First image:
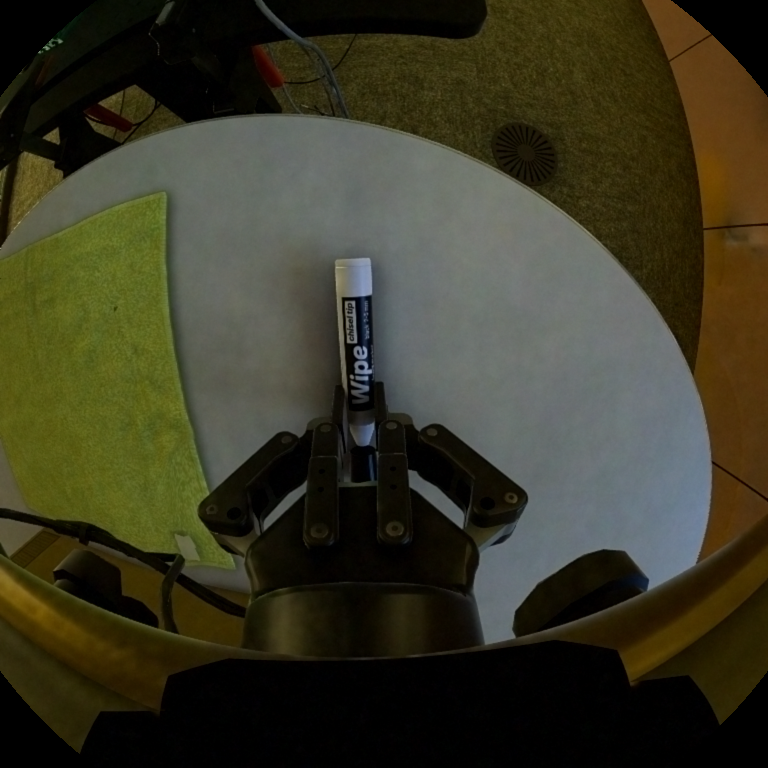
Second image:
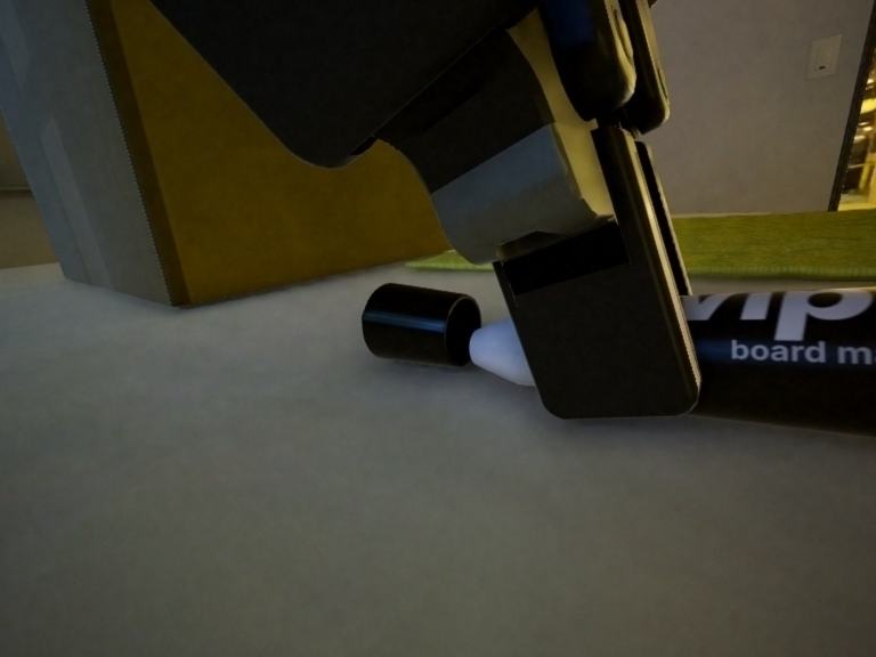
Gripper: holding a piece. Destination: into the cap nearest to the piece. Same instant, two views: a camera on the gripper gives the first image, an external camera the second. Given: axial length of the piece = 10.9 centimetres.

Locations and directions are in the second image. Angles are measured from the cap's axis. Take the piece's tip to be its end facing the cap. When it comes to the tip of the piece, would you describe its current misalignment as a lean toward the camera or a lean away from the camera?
Away

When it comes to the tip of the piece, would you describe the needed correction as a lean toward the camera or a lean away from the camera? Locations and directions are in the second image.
Toward

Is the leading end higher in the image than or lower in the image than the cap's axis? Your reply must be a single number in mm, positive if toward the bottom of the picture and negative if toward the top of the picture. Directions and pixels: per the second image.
3.0

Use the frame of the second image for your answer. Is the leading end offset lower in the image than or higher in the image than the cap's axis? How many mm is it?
lower, 3.0 mm

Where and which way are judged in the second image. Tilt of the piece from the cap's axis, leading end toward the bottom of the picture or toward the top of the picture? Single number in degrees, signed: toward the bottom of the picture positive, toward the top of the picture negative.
6

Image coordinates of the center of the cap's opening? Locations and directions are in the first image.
(362, 450)

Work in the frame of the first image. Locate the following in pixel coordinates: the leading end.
(362, 442)

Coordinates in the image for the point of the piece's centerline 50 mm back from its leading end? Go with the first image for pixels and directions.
(358, 366)

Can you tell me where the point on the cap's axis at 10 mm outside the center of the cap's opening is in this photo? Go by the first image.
(361, 435)

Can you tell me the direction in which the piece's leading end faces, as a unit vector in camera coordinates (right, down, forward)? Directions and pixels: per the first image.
[0.03, 0.93, 0.37]

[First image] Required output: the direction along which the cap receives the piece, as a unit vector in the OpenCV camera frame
[0.05, 0.97, 0.26]

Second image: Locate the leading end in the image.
(479, 347)

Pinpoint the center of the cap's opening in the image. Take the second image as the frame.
(464, 331)

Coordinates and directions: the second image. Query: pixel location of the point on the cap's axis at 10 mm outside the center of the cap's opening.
(505, 336)

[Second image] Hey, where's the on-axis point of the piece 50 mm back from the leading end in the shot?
(794, 359)

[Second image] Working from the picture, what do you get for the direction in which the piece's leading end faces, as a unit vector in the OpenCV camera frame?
[-0.79, 0.00, 0.62]

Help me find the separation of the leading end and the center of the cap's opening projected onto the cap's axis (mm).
3.7 mm

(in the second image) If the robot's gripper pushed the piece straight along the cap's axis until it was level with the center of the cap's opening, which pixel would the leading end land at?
(464, 344)

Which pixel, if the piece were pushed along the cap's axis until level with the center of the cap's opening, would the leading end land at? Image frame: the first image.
(363, 448)
